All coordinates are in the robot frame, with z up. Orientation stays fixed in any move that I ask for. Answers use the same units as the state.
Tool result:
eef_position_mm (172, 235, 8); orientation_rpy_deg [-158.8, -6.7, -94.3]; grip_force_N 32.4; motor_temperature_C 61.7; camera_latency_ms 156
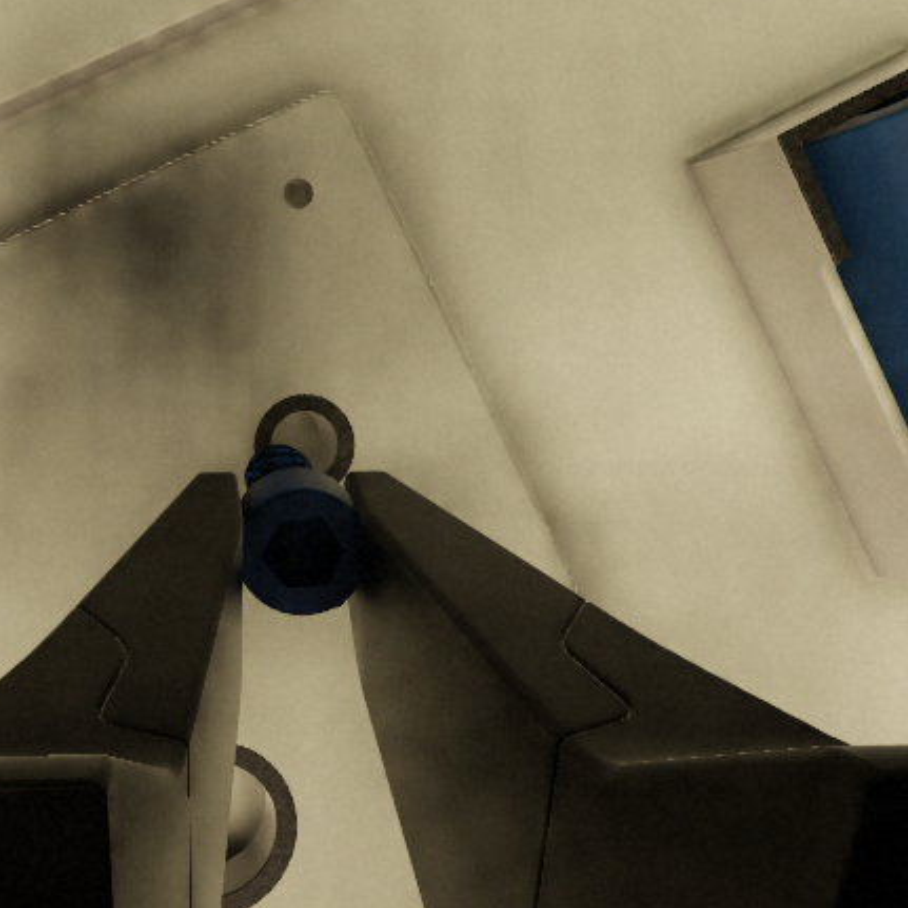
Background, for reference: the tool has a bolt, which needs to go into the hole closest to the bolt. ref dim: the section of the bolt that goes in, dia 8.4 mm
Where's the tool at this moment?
(172, 235, 8)
